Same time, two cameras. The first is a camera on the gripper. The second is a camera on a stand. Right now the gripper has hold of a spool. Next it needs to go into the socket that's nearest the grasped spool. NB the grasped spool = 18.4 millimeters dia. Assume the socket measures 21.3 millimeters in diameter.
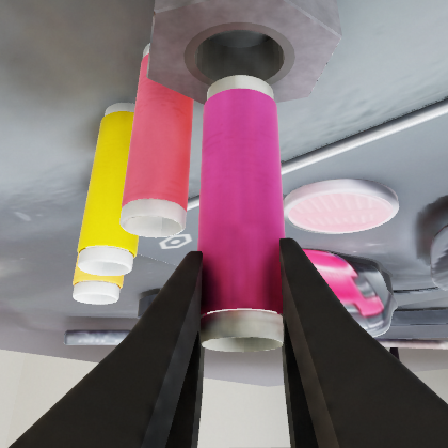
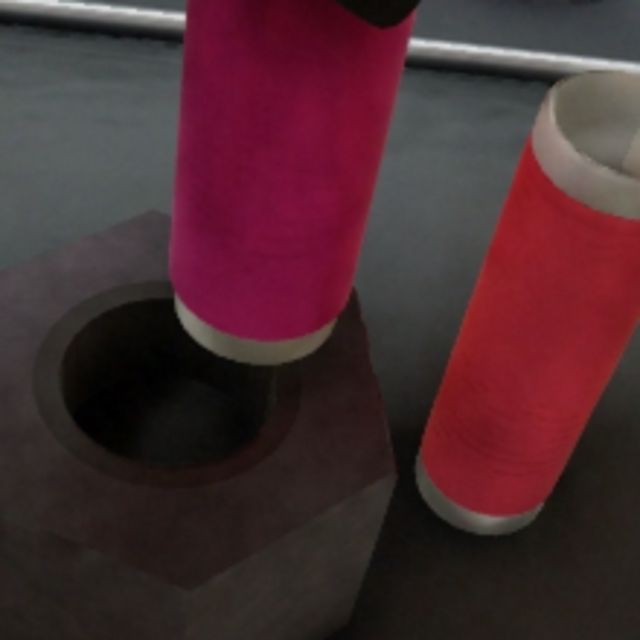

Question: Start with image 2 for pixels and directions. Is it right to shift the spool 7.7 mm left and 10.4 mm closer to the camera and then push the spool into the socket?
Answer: Yes. It's already straight, so go ahead.
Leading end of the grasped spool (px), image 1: (240, 93)
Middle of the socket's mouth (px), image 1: (239, 59)
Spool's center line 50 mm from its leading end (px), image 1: (242, 303)
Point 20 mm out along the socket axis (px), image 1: (239, 133)
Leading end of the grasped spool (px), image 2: (255, 305)
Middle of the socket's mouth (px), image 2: (169, 378)
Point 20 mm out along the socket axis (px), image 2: (182, 230)
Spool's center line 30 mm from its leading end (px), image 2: (292, 65)
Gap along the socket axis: 0.9 mm
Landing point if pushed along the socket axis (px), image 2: (255, 311)
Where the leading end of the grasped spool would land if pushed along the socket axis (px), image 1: (240, 90)
